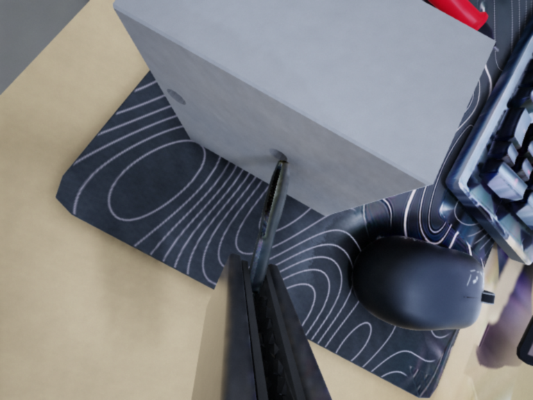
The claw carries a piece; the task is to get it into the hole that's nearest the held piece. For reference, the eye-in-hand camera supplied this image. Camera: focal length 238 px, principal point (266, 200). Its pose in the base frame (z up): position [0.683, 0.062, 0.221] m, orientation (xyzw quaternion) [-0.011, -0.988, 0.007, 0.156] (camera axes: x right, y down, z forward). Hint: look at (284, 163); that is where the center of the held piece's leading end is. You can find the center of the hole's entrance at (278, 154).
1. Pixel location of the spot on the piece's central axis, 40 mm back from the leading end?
(255, 273)
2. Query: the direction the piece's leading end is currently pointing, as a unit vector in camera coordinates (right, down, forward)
[0.25, -0.94, 0.22]
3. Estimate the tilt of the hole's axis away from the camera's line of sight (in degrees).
69.3°
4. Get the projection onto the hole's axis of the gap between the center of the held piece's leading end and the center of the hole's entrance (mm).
2.0 mm
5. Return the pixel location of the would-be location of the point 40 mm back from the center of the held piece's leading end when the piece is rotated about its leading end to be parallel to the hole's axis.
(227, 260)
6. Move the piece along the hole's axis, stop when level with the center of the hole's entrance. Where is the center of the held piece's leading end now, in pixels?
(286, 158)
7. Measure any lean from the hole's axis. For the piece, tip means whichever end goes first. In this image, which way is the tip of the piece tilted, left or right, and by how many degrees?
Left, 14.4 degrees
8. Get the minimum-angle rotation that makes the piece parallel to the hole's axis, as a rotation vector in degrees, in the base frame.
[-6, 4, -13]
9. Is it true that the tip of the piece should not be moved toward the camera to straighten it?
No
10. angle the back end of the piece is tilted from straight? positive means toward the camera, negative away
+3.7°
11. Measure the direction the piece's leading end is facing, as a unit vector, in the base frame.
[-0.33, -0.94, -0.12]
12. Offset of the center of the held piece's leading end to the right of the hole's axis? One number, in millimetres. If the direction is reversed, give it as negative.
+3.5
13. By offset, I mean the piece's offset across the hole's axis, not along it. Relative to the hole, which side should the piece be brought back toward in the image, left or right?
Left
